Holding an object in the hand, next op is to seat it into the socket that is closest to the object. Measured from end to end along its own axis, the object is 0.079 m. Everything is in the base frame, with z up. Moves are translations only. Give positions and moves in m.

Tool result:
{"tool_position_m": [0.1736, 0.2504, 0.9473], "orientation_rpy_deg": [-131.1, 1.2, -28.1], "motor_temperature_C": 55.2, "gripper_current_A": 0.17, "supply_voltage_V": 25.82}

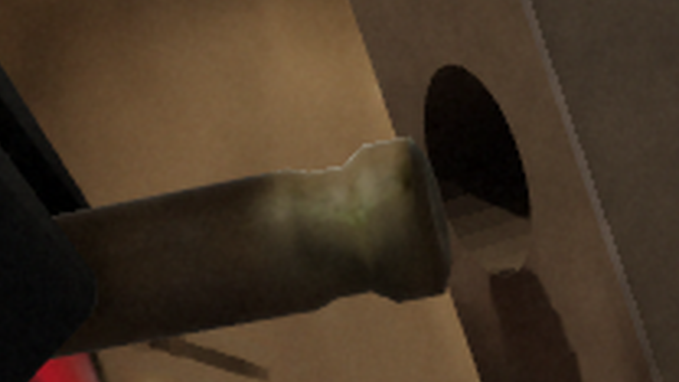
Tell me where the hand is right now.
[0.1736, 0.2504, 0.9473]
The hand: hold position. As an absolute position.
[0.1736, 0.2504, 0.9473]
